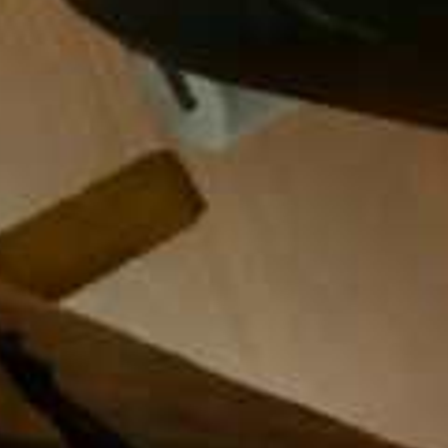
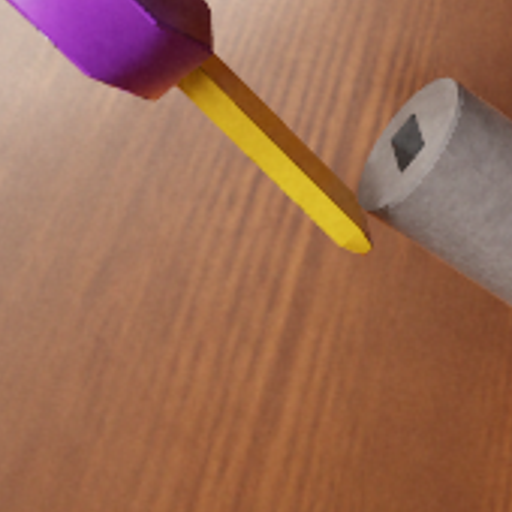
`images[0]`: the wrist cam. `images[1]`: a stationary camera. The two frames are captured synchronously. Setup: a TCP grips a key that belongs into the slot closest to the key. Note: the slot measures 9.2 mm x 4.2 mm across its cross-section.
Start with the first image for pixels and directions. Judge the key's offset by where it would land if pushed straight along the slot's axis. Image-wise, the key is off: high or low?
Low
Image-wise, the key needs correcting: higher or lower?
Higher
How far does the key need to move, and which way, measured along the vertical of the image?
10.1 mm toward the top
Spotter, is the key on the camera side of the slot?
No
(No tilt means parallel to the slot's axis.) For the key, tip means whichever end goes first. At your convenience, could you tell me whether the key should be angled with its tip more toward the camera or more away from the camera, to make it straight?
Toward
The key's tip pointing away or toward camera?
away
